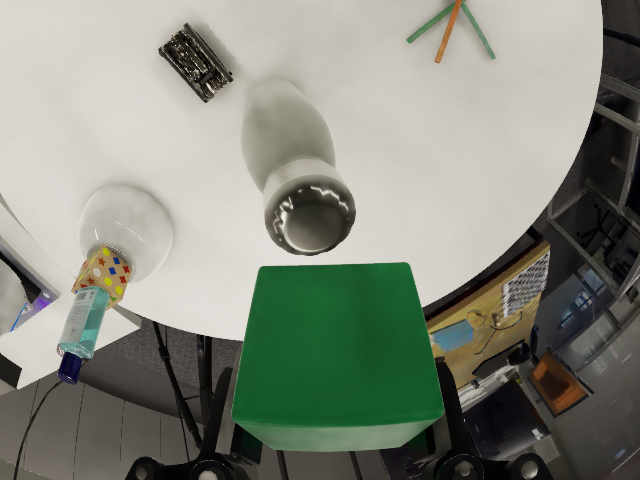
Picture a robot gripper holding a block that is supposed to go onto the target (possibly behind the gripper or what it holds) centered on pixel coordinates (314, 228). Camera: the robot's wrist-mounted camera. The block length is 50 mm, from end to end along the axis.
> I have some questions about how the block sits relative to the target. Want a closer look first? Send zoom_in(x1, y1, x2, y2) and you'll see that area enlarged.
zoom_in(140, 20, 500, 380)
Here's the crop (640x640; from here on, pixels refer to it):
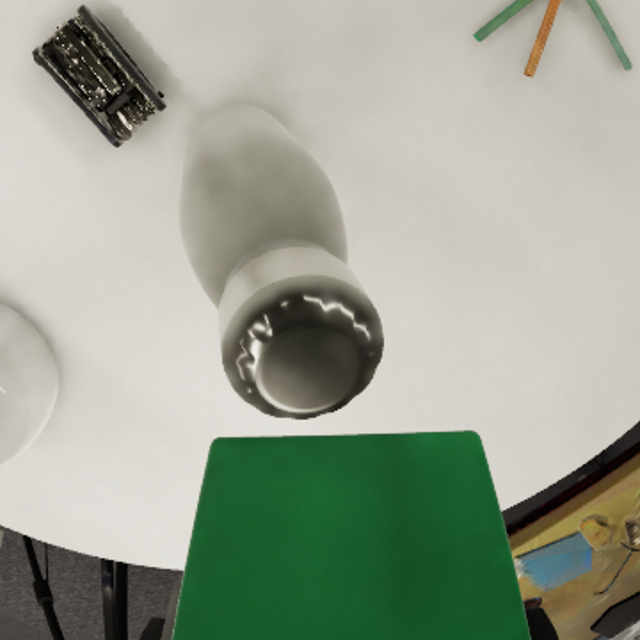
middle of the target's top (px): (310, 371)
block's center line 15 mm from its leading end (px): (348, 573)
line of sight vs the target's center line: 39 degrees
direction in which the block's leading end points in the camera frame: [0.01, -0.65, 0.76]
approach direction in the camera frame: [-0.21, -0.62, 0.75]
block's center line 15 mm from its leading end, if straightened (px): (365, 570)
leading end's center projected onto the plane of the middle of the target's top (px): (312, 406)
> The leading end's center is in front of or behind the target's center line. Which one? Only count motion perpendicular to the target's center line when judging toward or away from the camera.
behind
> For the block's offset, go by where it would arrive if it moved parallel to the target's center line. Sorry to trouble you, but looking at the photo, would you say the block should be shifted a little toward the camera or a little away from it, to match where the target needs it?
toward
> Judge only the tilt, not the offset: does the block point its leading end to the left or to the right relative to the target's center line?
right
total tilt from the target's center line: 13 degrees
